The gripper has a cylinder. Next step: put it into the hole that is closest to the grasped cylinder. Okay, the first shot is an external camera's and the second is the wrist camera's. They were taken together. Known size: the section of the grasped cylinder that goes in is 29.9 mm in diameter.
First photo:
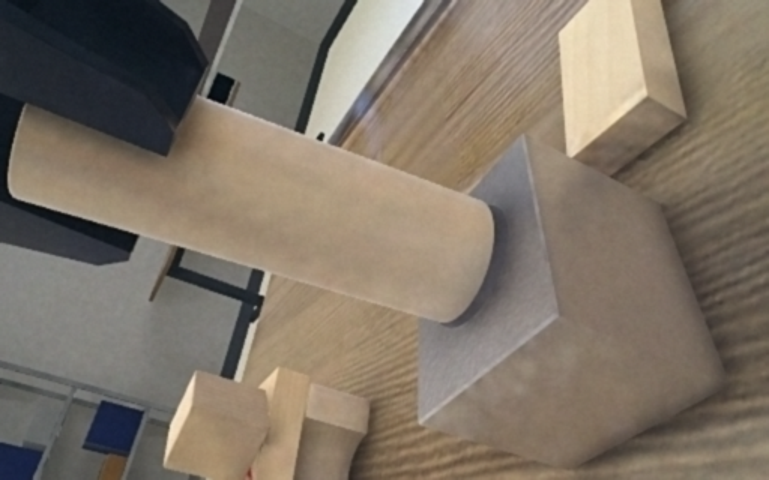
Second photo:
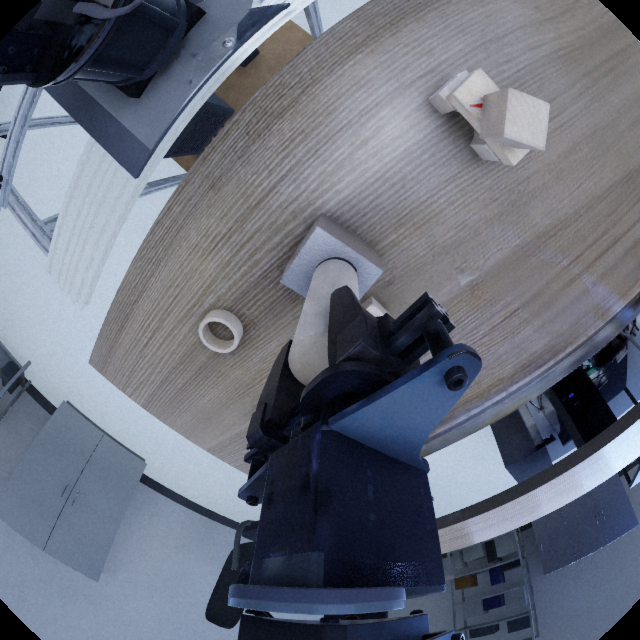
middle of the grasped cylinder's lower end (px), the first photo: (457, 260)
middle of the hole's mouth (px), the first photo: (467, 265)
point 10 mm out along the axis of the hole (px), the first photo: (431, 250)
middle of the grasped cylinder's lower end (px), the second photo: (335, 280)
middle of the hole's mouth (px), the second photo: (335, 278)
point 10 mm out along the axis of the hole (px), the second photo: (335, 284)
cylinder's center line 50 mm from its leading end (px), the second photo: (330, 316)
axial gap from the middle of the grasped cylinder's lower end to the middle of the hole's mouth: 3.1 mm
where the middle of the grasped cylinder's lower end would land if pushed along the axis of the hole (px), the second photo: (335, 278)
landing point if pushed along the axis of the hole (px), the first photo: (468, 265)
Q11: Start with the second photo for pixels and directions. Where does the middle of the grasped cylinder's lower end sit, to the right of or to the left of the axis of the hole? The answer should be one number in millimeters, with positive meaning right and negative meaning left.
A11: -0.3
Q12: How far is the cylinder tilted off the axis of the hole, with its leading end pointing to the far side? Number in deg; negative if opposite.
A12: 3
